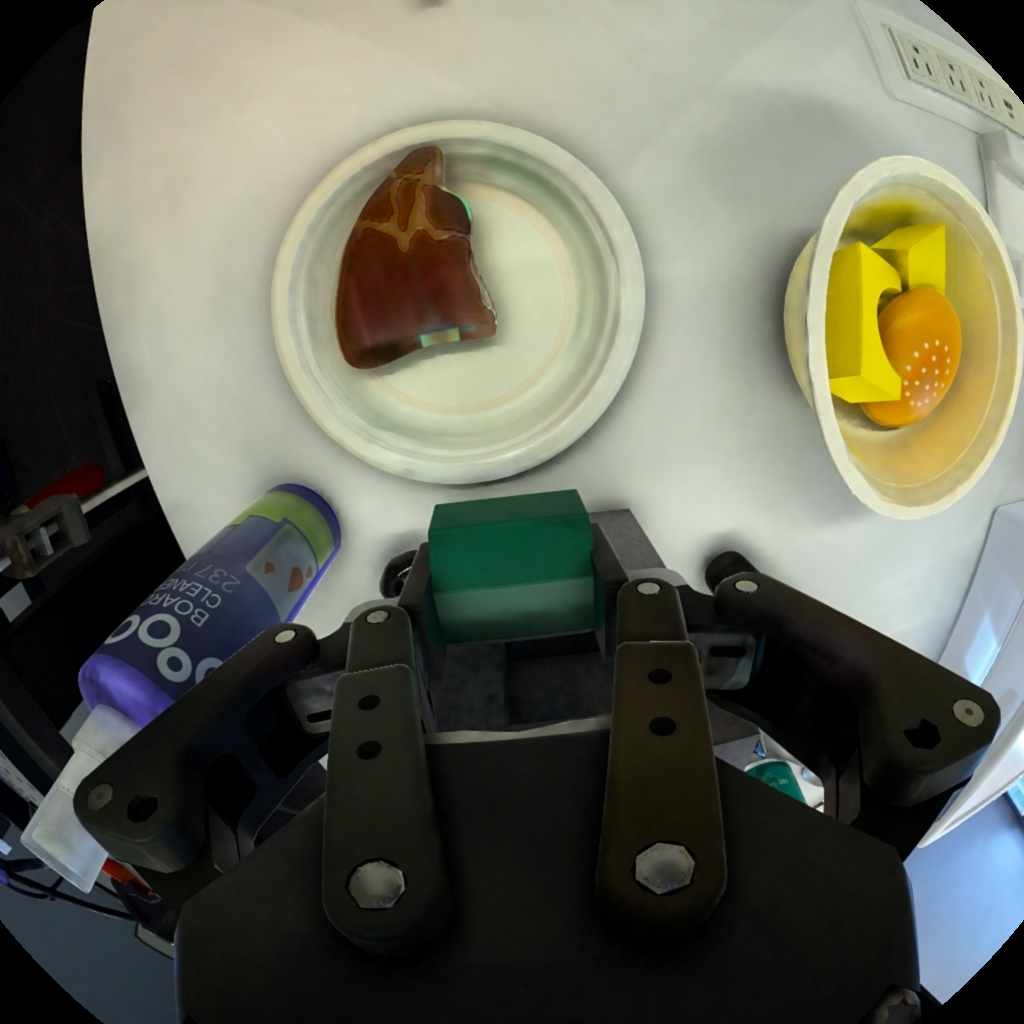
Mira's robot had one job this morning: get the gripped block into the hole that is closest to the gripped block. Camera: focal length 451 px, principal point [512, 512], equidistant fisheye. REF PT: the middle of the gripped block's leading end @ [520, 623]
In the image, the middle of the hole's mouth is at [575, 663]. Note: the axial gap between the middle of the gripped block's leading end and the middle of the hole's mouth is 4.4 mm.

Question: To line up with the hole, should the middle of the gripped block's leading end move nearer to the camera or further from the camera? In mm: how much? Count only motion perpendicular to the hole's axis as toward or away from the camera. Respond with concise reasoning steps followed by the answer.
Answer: Leading end at [520, 623], hole at [575, 663]
Gap along the axis ≈ 4.4 mm
Pushed straight in, it lands at [521, 634]
Its miss has a component of 33.7 px further from the camera
Scale that way ≈ 2.26 px/mm
Offset = 33.7 / 2.26 = 14.9 mm
=> nearer, 14.9 mm
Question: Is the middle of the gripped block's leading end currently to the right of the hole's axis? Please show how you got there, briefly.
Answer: Leading end at [520, 623], hole at [575, 663]
Gap along the axis ≈ 4.4 mm
Pushed straight in, it lands at [521, 634]
Its miss has a component of 51.9 px to the left
Scale that way ≈ 3.43 px/mm
Offset = 51.9 / 3.43 = 15.1 mm
=> no
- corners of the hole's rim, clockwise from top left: [502, 628], [629, 613], [665, 703], [504, 725]
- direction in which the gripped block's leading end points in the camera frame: [0.10, 0.90, 0.42]
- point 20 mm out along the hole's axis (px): [574, 607]
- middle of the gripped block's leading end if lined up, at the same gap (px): [575, 652]
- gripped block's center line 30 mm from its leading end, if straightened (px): [509, 535]
